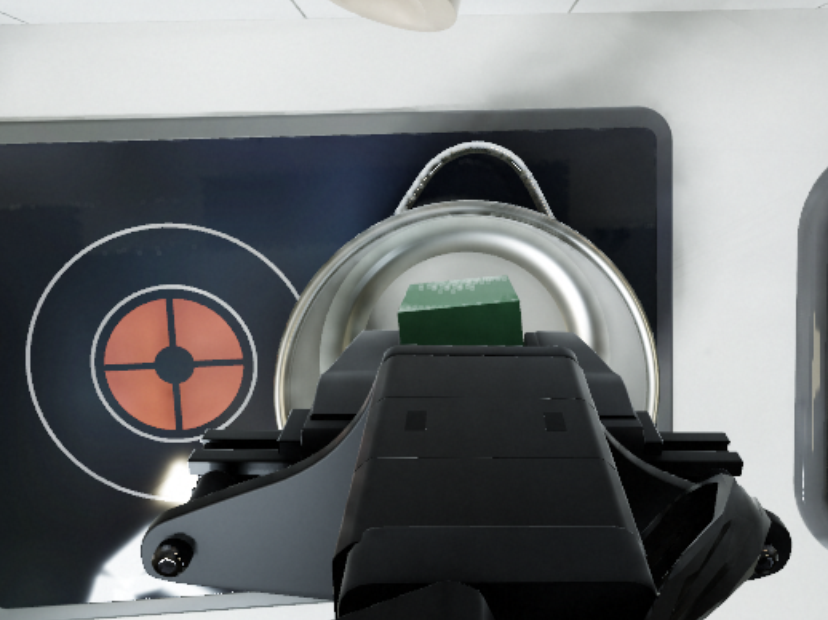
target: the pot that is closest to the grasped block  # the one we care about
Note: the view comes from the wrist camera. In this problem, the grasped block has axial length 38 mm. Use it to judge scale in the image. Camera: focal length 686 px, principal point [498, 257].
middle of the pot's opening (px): [471, 394]
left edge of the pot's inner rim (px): [283, 398]
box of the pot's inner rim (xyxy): [284, 211, 650, 567]
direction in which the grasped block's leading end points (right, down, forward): [-0.06, -0.12, 0.99]
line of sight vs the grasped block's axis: 14 degrees
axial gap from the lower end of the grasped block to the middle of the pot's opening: 28.7 mm
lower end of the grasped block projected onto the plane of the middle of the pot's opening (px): [462, 324]
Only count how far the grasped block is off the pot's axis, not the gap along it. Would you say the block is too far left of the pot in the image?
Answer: Yes
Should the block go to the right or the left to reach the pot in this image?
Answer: The right
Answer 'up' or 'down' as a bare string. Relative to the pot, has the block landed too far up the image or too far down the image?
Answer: up
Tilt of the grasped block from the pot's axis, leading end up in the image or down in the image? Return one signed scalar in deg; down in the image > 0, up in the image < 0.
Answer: -1
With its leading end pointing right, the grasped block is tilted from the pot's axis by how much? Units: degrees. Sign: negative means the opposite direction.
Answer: 1
